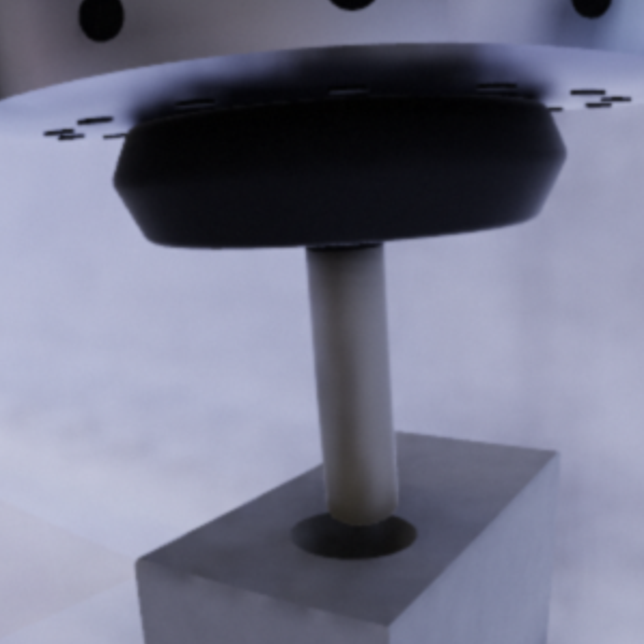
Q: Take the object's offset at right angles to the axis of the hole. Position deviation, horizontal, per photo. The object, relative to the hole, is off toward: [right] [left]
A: Right

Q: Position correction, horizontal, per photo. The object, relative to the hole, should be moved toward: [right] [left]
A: Left

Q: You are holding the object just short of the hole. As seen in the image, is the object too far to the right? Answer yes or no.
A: Yes

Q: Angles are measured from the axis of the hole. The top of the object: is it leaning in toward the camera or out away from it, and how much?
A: In toward the camera, 5 degrees

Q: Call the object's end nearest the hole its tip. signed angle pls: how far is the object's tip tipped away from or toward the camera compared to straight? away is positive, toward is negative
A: +5°

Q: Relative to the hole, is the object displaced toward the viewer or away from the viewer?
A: Away from the viewer

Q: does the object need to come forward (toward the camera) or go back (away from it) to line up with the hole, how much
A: forward, 1.8 mm

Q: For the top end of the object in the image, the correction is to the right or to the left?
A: right
